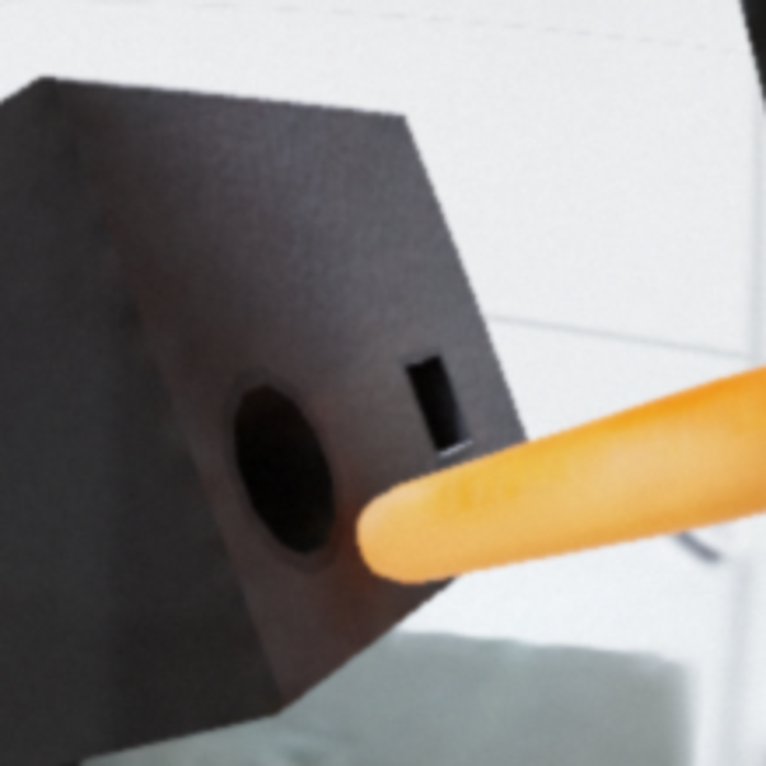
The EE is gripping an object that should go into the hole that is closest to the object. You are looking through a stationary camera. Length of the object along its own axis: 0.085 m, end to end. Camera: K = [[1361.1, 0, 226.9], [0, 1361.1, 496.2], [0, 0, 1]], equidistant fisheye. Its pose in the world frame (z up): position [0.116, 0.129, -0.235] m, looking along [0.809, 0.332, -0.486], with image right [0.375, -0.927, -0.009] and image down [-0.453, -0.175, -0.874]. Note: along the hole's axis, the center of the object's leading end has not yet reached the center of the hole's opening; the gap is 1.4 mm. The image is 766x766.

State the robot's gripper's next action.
Tilt the object's tail end 2.2° toward the top of the picture and 3.7° to the far side, pivoting on its leading end. Shift the object 0.0068 m toward the top of the picture and 0.0066 m to the near side. Then guide it straight in.
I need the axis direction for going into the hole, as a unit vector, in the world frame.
[0.00, 0.87, -0.50]
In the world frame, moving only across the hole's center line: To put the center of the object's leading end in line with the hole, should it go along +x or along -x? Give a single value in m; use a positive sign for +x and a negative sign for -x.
-0.0039
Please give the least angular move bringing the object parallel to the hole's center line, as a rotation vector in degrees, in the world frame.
[-1, 2, 4]
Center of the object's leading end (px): (377, 542)
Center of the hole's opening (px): (286, 469)
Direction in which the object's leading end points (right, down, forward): [-0.78, 0.24, 0.58]
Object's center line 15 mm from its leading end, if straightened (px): (567, 481)
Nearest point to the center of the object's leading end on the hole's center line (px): (304, 462)
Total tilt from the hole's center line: 4.3°
